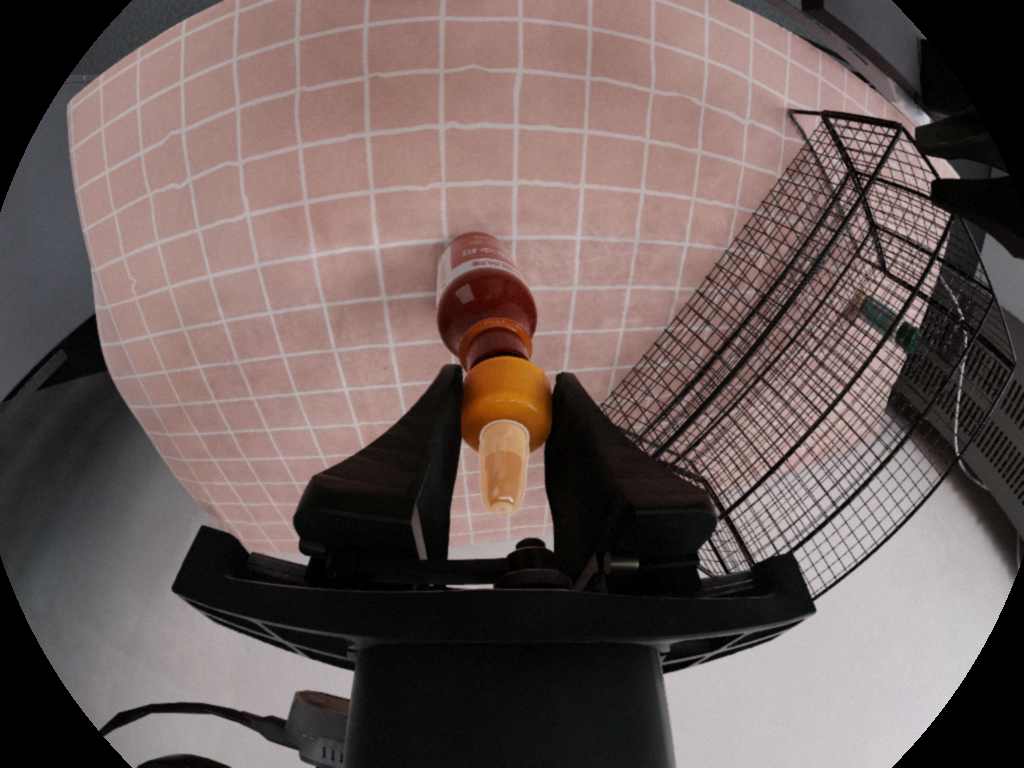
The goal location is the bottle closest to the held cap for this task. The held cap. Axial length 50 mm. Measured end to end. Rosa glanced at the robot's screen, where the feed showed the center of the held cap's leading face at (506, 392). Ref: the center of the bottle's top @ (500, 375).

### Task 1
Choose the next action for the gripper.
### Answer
Swing the held cap's tail end 9° to the right, pivoting on its leading end. Then guide it straight on.
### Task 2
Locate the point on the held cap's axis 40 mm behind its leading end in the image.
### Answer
(505, 484)
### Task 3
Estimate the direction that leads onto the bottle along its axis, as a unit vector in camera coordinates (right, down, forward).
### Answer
[-0.16, -0.58, 0.80]
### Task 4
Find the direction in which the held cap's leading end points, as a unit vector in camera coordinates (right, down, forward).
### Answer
[-0.01, -0.62, 0.78]
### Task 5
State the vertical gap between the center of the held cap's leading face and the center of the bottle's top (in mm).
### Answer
11 mm
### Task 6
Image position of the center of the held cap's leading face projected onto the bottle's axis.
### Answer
(505, 393)
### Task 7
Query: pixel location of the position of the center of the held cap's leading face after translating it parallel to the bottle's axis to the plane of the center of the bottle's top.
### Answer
(501, 375)
